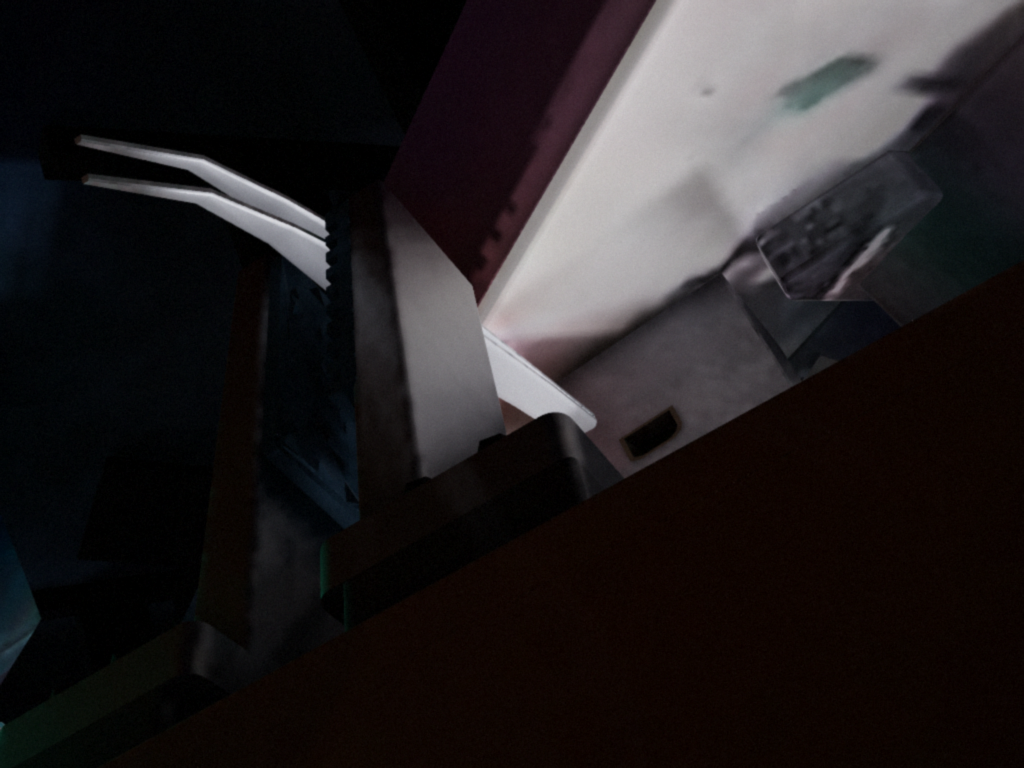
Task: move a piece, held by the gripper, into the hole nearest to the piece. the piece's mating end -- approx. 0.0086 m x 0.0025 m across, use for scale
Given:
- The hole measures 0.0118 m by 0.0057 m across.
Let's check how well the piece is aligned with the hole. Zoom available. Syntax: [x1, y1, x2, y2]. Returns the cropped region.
[490, 300, 730, 540]
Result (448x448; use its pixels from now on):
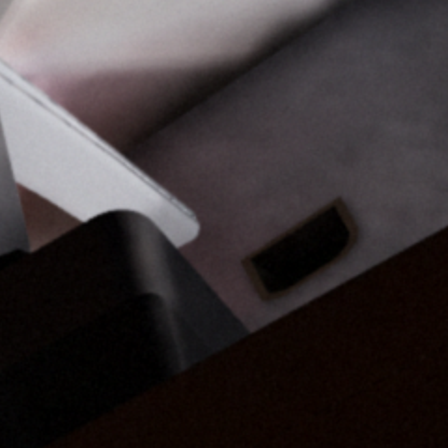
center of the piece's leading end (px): (173, 240)
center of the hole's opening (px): (302, 252)
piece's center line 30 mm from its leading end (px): (60, 167)
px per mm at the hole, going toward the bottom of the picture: 8.2
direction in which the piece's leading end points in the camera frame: [0.44, 0.28, 0.85]
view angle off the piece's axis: 27°
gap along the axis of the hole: 12.8 mm
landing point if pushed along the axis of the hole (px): (216, 269)

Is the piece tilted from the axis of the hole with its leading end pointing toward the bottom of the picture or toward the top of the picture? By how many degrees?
up, 1°

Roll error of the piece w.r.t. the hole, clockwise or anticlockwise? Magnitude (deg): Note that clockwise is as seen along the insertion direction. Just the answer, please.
clockwise, 6°

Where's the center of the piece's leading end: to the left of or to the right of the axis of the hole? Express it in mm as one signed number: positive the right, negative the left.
-10.8

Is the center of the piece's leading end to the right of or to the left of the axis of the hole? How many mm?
left, 10.8 mm

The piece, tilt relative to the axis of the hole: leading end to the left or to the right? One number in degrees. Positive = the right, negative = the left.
-1
